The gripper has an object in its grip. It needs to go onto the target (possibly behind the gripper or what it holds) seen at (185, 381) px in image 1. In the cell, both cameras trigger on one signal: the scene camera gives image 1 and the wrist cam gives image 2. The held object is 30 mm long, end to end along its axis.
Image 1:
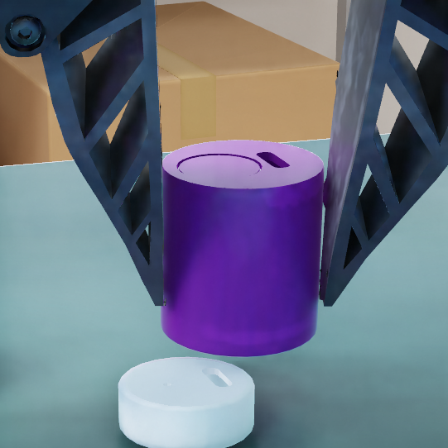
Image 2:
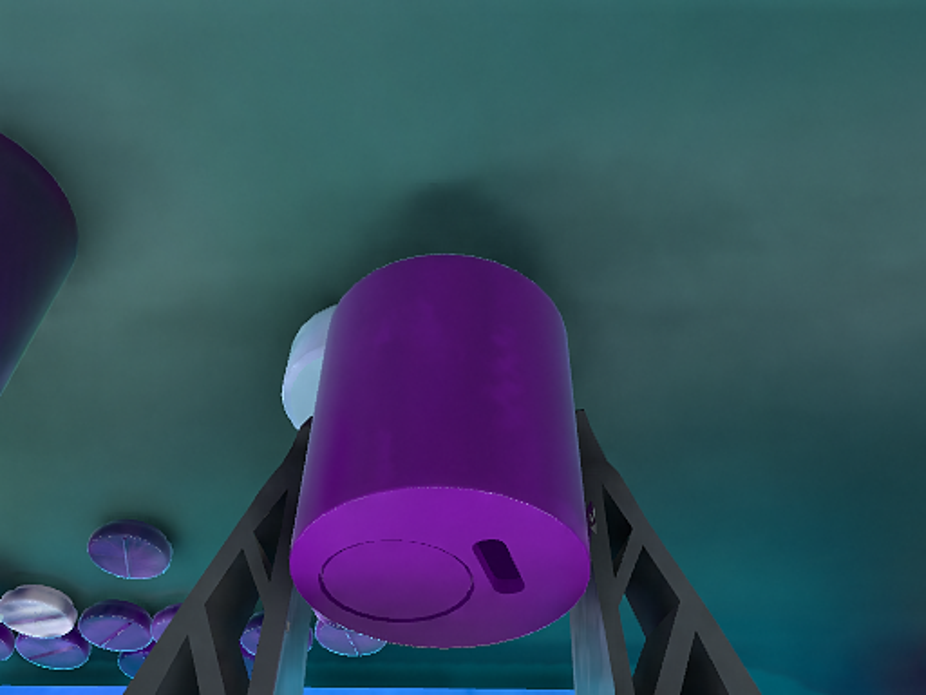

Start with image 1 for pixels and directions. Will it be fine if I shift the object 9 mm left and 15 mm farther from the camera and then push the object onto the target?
Not yet. That move goes the wrong way. Shift the object 9 mm left and 15 mm closer to the camera. Then guide it straight on.
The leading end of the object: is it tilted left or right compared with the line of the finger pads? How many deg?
Right, 0.6 degrees
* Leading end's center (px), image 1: x=238, y=325
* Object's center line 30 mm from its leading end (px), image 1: x=242, y=163
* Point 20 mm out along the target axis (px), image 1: x=185, y=270
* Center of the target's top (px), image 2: x=369, y=405
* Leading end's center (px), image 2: x=447, y=345
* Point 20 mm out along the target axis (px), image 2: x=352, y=534
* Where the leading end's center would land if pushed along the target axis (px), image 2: x=448, y=322
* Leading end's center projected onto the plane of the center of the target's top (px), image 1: x=238, y=347
